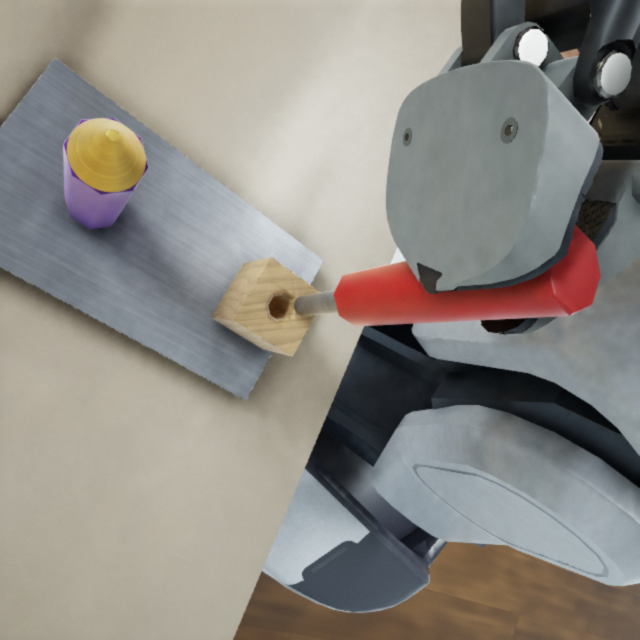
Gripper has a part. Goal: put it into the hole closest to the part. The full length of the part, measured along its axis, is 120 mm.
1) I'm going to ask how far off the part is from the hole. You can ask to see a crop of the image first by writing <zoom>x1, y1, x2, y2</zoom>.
<zoom>250, 230, 360, 340</zoom>
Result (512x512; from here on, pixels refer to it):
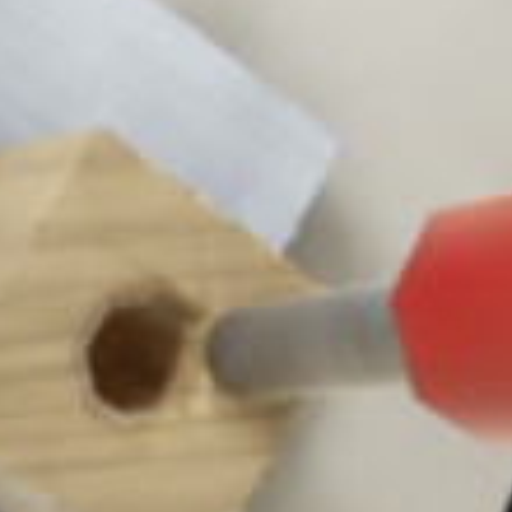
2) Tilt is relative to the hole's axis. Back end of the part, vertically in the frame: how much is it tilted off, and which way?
4°, up
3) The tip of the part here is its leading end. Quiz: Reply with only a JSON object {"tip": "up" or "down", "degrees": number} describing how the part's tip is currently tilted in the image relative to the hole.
{"tip": "down", "degrees": 4}
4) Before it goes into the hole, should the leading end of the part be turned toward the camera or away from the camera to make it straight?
away
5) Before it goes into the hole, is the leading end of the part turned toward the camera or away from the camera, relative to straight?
toward
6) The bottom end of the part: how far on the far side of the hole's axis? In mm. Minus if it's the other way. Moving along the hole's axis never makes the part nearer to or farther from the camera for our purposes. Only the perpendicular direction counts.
8.9
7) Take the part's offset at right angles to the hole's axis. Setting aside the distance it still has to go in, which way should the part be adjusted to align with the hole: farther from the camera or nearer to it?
Nearer
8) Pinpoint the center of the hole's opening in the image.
(149, 360)
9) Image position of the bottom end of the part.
(243, 354)
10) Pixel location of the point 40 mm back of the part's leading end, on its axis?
(492, 319)
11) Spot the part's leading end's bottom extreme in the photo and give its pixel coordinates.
(244, 401)
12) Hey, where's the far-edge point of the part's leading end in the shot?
(285, 355)
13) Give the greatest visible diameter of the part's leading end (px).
94 px
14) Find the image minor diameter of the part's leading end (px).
83 px
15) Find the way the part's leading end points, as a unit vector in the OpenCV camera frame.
[-0.50, 0.04, 0.87]
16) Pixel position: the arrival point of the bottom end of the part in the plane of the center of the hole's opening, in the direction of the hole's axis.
(241, 354)
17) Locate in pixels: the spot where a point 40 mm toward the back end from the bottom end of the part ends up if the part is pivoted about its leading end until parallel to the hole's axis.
(476, 358)
